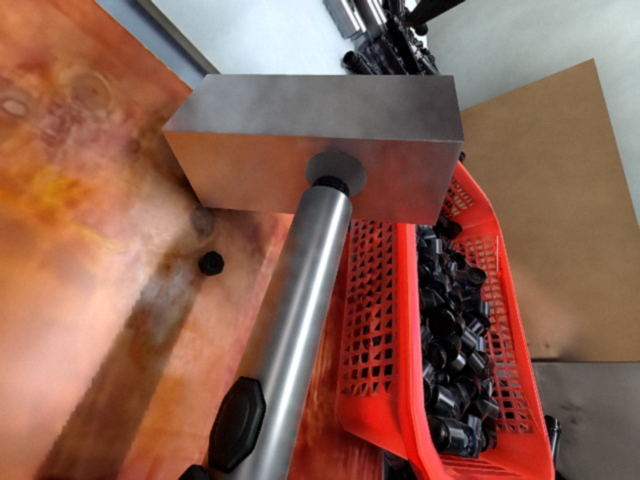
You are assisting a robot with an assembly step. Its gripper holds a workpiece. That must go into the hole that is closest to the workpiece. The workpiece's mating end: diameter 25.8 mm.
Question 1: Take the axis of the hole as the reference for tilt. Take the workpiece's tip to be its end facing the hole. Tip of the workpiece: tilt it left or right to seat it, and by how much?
Left by 4°
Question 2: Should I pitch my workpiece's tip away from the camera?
Yes.
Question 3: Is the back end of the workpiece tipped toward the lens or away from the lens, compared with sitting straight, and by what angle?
Away from the lens, 4°
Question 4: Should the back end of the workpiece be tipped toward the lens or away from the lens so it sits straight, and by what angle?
Toward the lens, 4°
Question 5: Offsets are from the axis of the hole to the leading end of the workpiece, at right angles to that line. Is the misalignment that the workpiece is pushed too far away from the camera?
Yes
